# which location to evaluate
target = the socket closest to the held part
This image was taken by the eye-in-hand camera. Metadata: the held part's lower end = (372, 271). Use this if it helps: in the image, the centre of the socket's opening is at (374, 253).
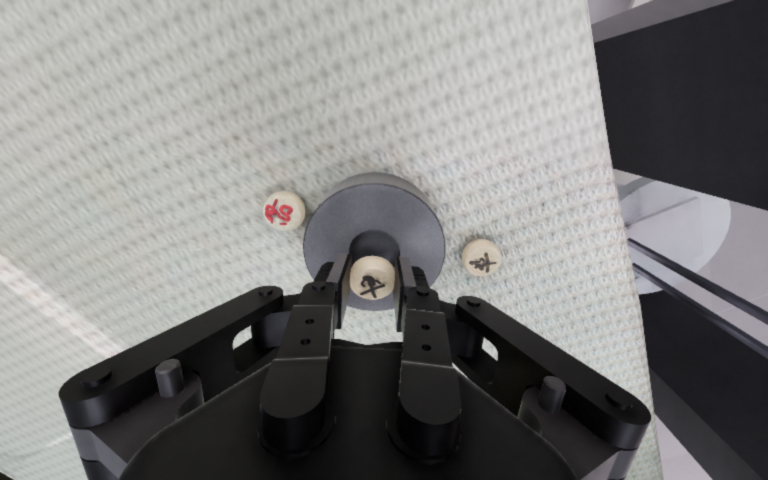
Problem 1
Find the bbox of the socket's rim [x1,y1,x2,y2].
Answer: [348, 229, 400, 275]

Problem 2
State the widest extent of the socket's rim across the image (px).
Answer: 51 px

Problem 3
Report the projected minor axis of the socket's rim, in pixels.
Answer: 46 px

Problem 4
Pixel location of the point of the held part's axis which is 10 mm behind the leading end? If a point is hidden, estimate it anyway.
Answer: (372, 284)

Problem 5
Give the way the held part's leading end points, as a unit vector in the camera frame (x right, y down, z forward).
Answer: [0.01, -0.60, 0.80]

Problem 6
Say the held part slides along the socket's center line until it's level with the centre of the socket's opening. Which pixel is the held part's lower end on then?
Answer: (373, 260)

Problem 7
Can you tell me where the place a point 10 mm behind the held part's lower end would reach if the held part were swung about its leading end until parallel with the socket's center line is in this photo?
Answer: (372, 281)

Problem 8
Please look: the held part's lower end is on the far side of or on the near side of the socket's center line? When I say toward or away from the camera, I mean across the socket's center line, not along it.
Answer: Far side

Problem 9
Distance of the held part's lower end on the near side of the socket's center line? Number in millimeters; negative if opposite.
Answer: -4.6

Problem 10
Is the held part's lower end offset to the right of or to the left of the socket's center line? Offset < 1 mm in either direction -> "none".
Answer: none

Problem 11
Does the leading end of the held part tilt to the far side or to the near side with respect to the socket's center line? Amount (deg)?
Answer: Near side, 12°
